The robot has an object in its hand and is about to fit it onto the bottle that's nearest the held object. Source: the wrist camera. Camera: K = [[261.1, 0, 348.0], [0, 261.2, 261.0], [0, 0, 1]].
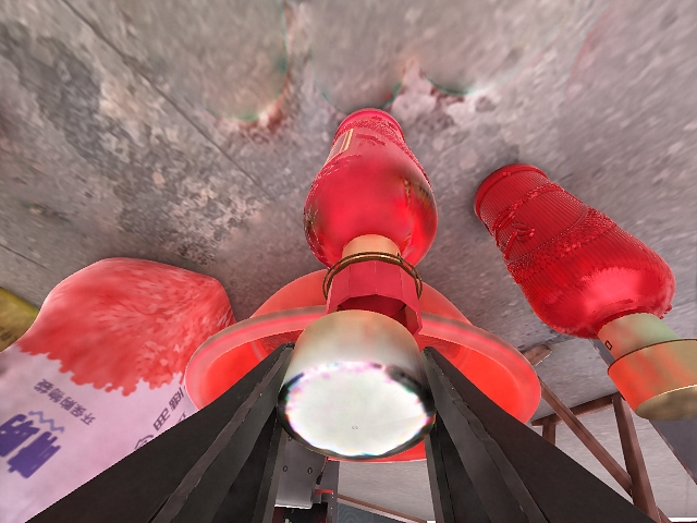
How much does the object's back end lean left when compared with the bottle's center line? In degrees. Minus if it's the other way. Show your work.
Leading end at [356, 358]
20 mm back along its center line: [354, 411]
If it were straight, that would be at [354, 418]
The difference has a component of 0.6 px right
At about 3.3 px/mm, that's 0.6 / 3.3 = 0.2 mm
Its back end leans asin(0.2 / 20) = 1° that way, so its leading end points left
Answer: -1
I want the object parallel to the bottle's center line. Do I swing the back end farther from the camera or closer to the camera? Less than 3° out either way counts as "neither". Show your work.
If it were straight, the object would be seen about 60° from end-on
It's seen about 48° from end-on
Its back end leans 60 - 48 = 12° closer to the camera, so its leading end points farther from the camera
Answer: Farther
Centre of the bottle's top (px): [372, 325]
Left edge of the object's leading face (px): [294, 357]
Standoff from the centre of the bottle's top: 14.9 mm
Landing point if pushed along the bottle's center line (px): [357, 324]
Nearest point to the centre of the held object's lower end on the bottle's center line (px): [373, 359]
